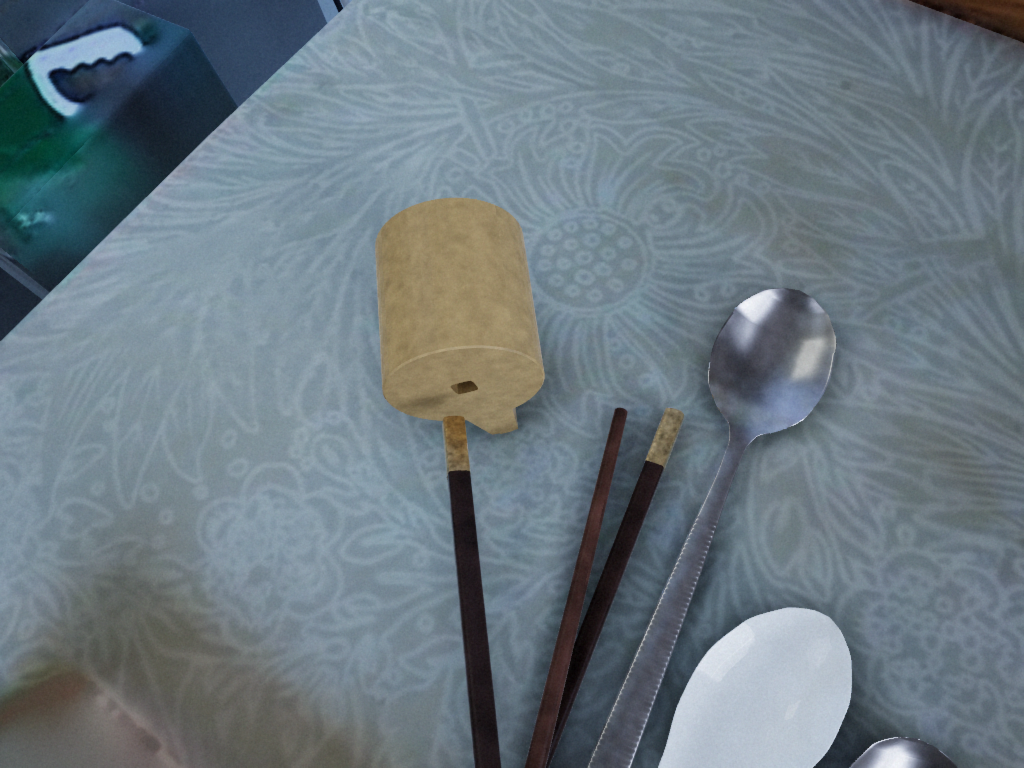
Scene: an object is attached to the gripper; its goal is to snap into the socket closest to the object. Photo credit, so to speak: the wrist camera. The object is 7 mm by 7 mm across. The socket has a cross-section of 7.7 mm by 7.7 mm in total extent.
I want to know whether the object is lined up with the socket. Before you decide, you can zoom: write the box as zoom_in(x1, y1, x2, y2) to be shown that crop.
zoom_in(360, 350, 530, 520)
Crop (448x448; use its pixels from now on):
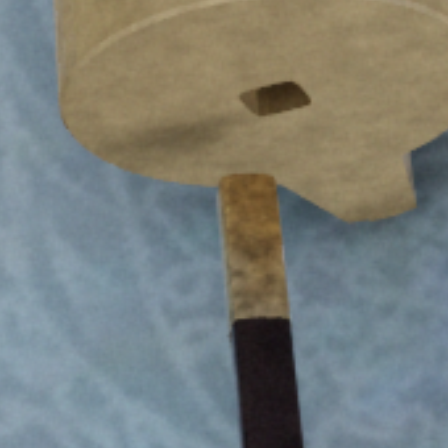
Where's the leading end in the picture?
(245, 186)
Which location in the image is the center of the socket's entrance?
(275, 99)
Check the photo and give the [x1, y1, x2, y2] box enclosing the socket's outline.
[234, 79, 315, 118]
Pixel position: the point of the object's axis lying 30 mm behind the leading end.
(266, 393)
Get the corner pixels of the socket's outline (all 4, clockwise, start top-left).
(234, 94), (293, 79), (315, 103), (257, 118)
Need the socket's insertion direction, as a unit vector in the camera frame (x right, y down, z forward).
[-0.12, -0.89, 0.44]
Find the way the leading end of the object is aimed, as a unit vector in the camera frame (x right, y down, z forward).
[-0.13, -0.75, 0.65]
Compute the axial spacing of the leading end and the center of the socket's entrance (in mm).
10 mm
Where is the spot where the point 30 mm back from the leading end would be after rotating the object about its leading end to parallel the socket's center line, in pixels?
(267, 422)
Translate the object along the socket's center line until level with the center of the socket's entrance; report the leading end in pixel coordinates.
(238, 113)
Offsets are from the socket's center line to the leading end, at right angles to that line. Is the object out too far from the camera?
Yes
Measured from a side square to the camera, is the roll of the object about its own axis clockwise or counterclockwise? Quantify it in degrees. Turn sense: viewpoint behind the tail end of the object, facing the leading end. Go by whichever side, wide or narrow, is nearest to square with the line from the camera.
clockwise, 7°
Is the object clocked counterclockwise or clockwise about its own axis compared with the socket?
clockwise
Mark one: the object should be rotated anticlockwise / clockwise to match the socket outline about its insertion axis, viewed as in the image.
anticlockwise
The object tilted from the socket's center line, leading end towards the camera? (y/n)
no
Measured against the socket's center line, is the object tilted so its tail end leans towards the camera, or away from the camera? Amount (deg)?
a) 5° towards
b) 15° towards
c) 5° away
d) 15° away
b
